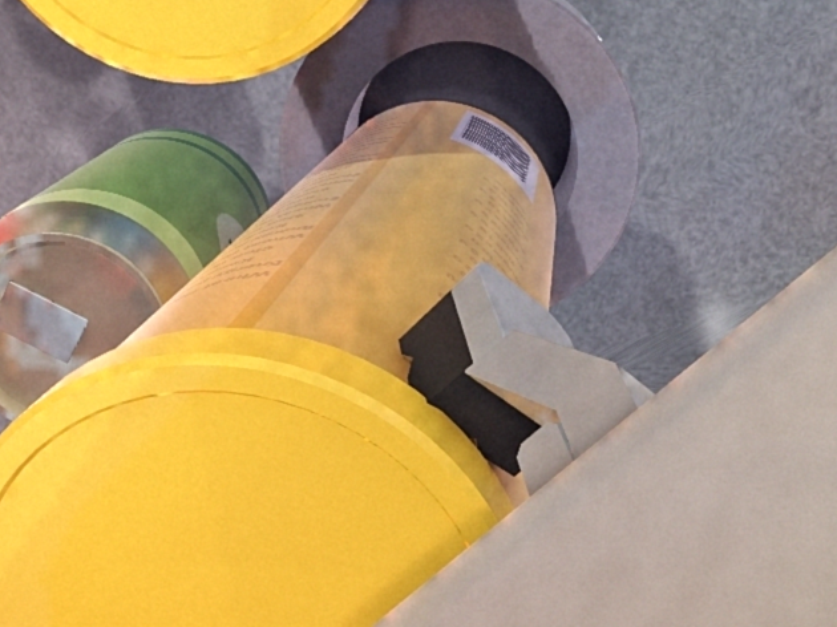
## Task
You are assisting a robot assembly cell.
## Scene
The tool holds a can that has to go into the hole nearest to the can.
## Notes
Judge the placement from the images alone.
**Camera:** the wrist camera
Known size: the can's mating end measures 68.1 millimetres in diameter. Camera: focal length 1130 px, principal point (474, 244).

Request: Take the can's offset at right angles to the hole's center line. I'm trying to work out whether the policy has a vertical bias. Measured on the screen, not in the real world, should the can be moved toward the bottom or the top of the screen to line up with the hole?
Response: Top
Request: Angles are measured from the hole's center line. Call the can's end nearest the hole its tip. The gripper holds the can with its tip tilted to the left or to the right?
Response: The tip is tilted to the right.
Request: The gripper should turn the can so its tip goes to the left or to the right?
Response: So the tip goes to the left.
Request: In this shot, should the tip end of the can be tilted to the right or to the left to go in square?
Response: It should be tilted to the left.
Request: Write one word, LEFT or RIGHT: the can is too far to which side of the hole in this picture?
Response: LEFT
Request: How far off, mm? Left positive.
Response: 5.3 mm
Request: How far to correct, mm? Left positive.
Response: -5.3 mm
